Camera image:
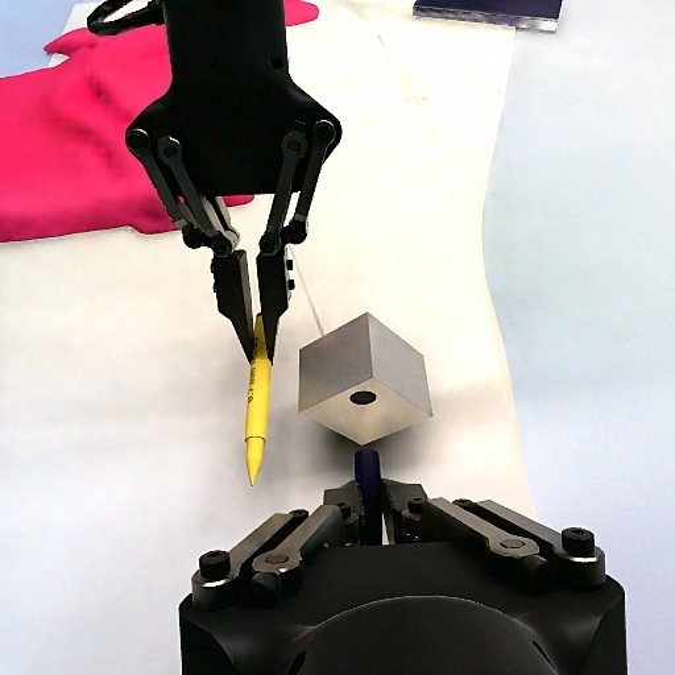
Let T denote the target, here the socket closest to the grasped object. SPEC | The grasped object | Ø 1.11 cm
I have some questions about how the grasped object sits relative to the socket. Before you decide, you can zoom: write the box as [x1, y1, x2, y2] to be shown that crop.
[260, 330, 500, 570]
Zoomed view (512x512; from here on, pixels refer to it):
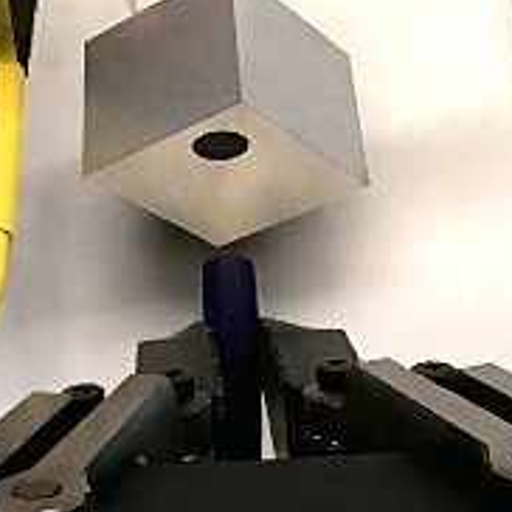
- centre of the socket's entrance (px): [220, 146]
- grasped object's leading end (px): [227, 264]
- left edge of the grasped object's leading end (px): [199, 265]
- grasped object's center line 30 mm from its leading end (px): [237, 421]
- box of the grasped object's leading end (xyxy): [199, 255, 255, 272]
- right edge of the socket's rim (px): [249, 144]
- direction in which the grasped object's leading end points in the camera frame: [-0.04, -0.87, 0.49]
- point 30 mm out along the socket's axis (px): [229, 278]
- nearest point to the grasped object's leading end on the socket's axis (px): [228, 257]
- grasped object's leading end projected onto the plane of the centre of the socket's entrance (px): [219, 153]

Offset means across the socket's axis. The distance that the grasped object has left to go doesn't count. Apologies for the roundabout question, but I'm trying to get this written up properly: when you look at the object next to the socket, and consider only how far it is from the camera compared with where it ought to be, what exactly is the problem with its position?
It's too far from the camera

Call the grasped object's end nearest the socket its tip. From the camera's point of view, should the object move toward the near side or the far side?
Toward the near side.

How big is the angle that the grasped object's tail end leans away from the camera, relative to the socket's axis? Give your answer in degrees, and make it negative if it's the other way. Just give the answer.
8
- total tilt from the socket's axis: 8 degrees
